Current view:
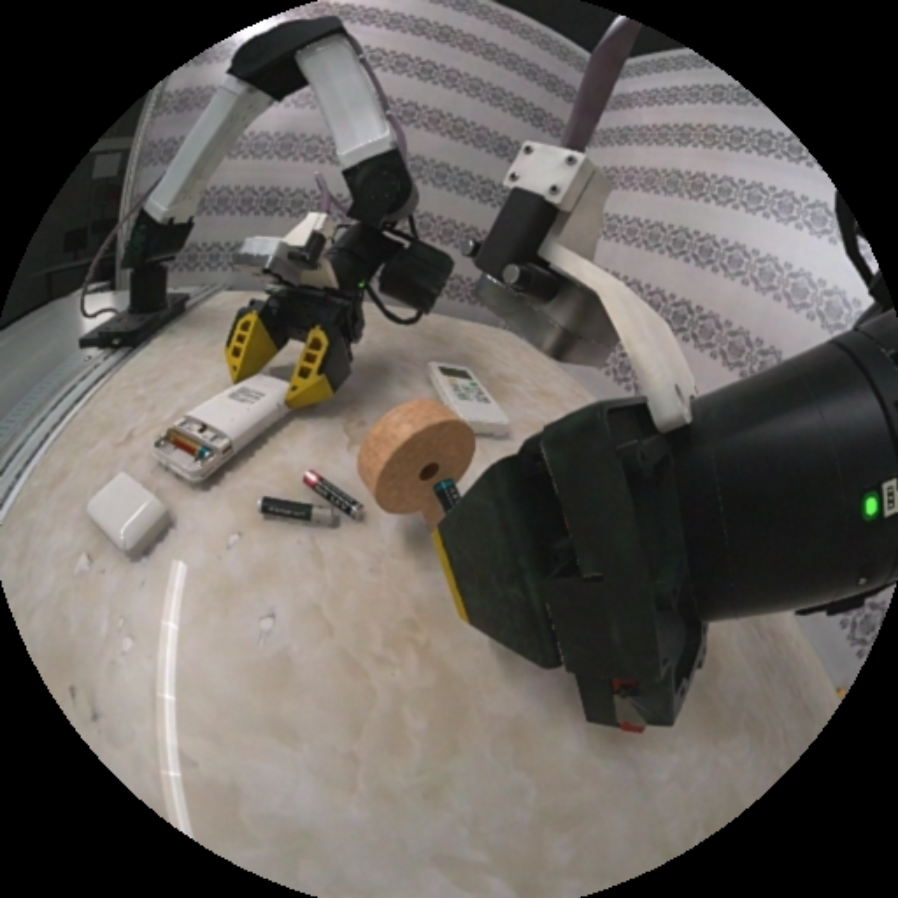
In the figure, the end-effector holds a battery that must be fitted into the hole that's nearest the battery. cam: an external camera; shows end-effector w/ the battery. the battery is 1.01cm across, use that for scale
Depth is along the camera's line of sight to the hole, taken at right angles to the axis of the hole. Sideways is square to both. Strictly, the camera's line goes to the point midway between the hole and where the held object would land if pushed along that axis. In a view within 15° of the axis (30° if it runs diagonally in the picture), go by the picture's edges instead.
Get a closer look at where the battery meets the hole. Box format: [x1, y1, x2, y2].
[330, 390, 510, 570]
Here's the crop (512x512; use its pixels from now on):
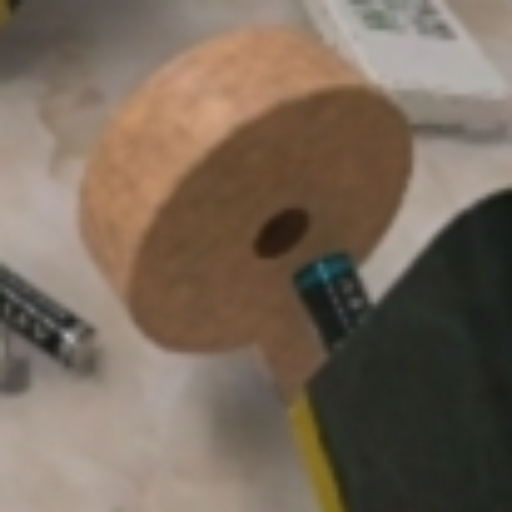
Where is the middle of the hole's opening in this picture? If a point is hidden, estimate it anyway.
(282, 233)
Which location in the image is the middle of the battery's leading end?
(318, 262)
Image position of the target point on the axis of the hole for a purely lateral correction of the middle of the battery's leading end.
(307, 261)
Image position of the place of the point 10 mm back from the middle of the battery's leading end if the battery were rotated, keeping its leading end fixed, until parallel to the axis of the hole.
(356, 304)
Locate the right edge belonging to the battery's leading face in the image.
(347, 248)
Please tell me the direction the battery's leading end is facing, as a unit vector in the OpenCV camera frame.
[-0.41, -0.87, 0.26]
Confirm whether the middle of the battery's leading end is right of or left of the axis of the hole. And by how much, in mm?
Right, 1 mm
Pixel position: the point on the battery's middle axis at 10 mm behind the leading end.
(344, 319)
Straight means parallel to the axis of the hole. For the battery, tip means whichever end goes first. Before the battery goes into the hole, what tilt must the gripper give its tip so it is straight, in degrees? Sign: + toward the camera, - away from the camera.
-19°
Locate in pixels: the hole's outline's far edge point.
(294, 246)
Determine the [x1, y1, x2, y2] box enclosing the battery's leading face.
[289, 247, 347, 276]
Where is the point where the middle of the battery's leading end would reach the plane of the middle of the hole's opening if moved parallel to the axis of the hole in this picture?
(293, 234)
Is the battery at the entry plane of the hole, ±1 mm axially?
No
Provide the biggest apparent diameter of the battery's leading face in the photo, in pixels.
64 px
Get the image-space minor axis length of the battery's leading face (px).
12 px
